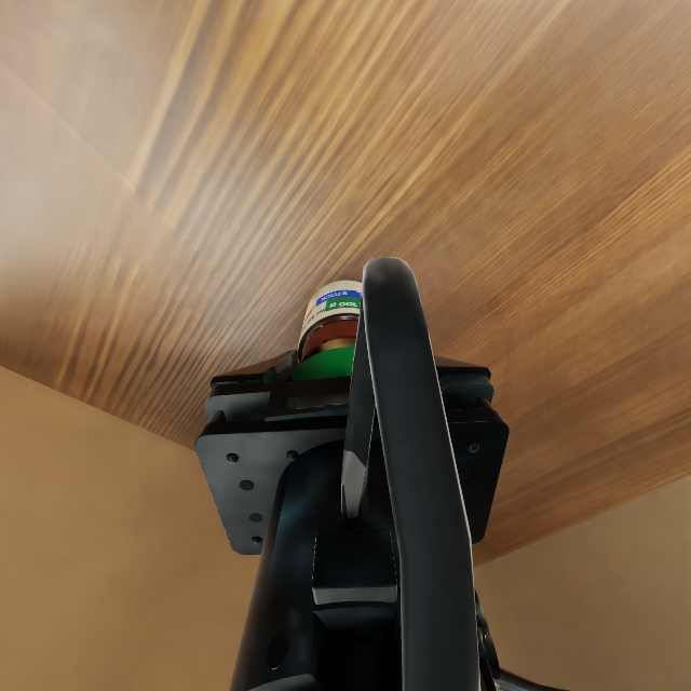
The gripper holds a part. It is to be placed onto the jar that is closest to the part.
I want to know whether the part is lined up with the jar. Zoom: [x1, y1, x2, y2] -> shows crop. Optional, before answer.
[240, 280, 430, 470]
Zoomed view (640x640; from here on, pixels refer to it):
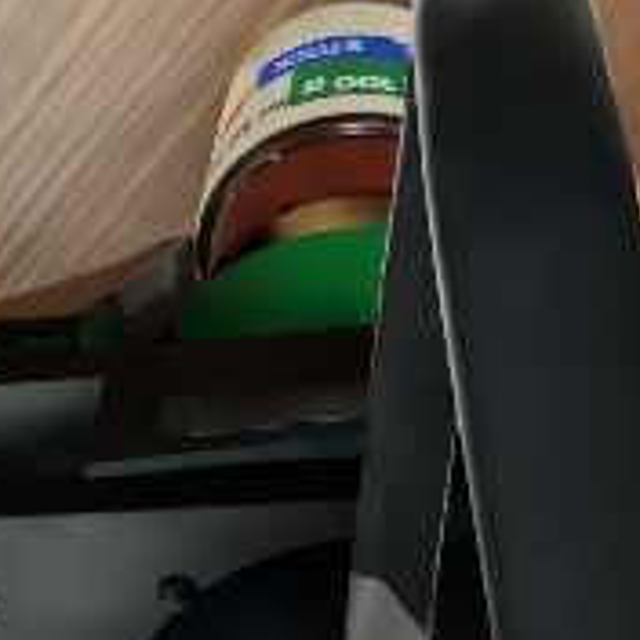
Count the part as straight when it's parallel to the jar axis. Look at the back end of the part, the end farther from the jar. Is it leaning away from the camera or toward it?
Away
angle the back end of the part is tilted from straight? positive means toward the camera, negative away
-13.4°
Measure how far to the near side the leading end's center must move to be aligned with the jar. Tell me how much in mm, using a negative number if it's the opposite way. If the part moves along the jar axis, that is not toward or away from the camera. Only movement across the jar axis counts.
-1
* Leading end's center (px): (368, 357)
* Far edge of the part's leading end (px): (371, 457)
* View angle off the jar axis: 38.8°
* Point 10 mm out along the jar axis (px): (364, 361)
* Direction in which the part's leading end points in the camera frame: [-0.02, -0.72, 0.69]
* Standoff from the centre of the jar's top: 10 mm
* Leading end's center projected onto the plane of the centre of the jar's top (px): (367, 323)
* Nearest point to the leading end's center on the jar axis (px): (363, 360)
